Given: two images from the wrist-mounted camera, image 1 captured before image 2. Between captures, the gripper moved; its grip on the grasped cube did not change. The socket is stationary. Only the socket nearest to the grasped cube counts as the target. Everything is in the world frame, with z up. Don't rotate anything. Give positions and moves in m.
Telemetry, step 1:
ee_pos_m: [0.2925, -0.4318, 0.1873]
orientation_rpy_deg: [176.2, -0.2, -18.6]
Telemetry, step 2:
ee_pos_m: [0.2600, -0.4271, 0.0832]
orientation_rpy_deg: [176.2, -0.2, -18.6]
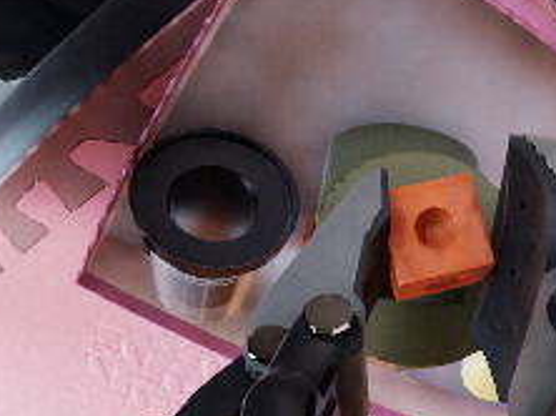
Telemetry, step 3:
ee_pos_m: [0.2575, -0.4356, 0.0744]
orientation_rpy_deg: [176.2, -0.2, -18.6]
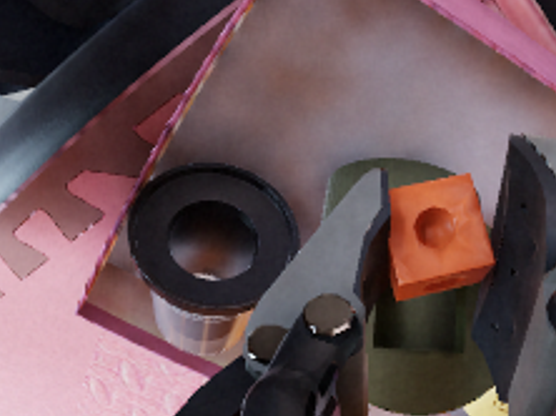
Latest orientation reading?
[176.2, -0.2, -18.6]

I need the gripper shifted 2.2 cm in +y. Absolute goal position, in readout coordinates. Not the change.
[0.2575, -0.4136, 0.0744]
